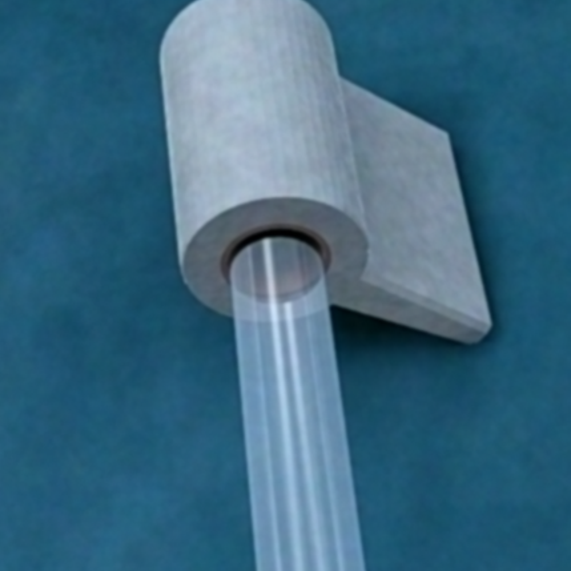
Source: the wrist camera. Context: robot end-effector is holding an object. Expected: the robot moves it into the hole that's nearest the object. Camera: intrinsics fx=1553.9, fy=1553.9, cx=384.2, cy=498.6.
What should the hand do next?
Swing the object's back end 5 deg farther from the camera, pivoting on its leading end. Shift the object 1.1 mm closer to the camera. Then push it straight in.
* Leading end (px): x=276, y=271
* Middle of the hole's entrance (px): x=276, y=262
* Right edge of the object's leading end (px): x=322, y=266
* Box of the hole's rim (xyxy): [227, 228, 324, 294]
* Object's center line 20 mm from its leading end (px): x=291, y=400
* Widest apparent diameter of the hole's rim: 98 px
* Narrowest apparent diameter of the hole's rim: 65 px
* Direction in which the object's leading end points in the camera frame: [-0.12, -0.80, 0.59]
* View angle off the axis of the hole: 49 deg

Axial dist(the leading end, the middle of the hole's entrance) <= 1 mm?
Yes
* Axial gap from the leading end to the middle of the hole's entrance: 0.5 mm
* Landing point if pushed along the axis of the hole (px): x=276, y=268
